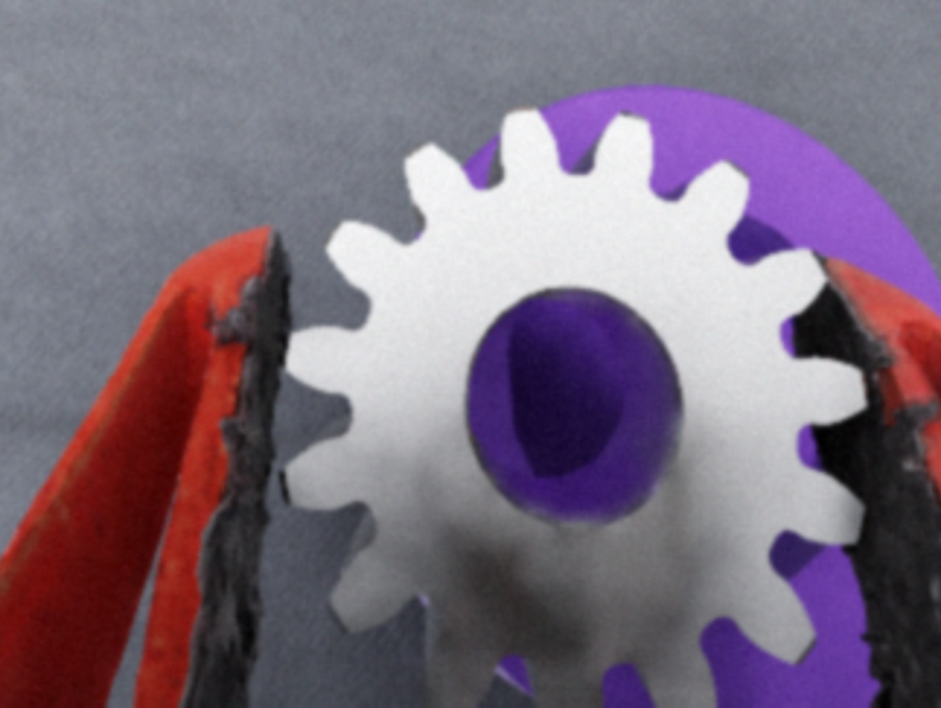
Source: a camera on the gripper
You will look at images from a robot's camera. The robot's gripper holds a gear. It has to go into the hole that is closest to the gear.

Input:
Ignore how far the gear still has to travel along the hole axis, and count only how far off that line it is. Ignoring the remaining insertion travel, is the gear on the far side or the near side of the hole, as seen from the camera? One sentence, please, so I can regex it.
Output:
It is on the near side.

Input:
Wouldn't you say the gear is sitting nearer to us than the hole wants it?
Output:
Yes

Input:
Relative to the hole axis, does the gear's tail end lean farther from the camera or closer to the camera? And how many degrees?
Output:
closer, 9°

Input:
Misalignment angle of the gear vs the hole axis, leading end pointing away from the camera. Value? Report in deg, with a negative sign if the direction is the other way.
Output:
9

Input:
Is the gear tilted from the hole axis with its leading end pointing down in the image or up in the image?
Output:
up
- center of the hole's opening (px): (690,379)
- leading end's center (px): (542,385)
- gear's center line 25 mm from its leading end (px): (572,402)
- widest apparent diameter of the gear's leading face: 508 px
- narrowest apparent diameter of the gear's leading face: 456 px
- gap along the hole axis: 26.3 mm
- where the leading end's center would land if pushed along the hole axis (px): (494,410)
